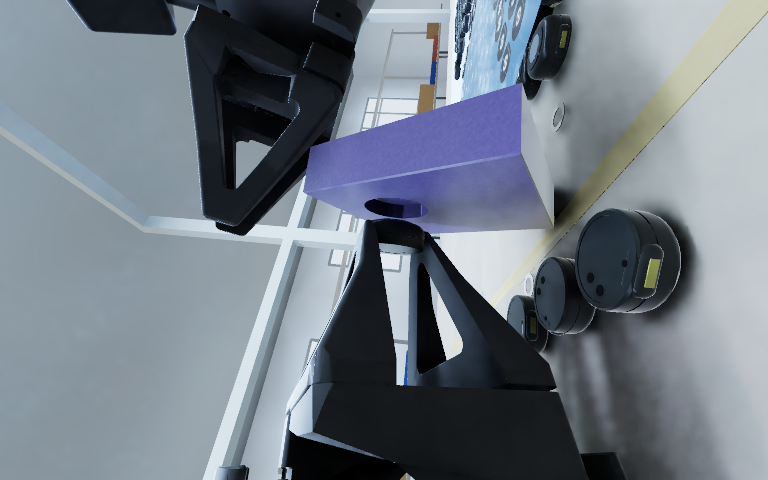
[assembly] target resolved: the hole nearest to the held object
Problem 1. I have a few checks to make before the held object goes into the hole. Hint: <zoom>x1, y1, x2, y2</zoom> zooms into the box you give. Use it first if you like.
<zoom>340, 160, 460, 280</zoom>
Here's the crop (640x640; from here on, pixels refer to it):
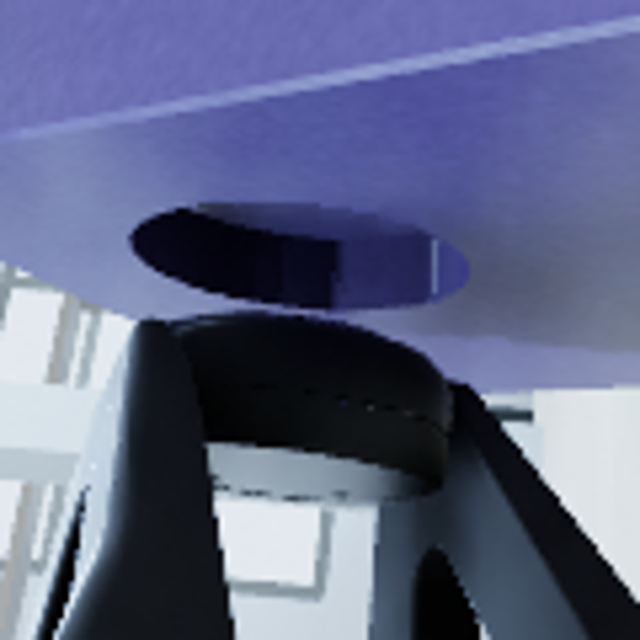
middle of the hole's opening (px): [301, 262]
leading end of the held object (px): [291, 338]
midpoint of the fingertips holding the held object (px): [284, 389]
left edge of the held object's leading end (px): [148, 322]
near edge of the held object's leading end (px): [295, 300]
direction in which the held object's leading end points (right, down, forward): [0.12, -0.98, 0.18]
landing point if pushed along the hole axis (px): [299, 263]
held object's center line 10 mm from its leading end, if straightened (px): [280, 447]
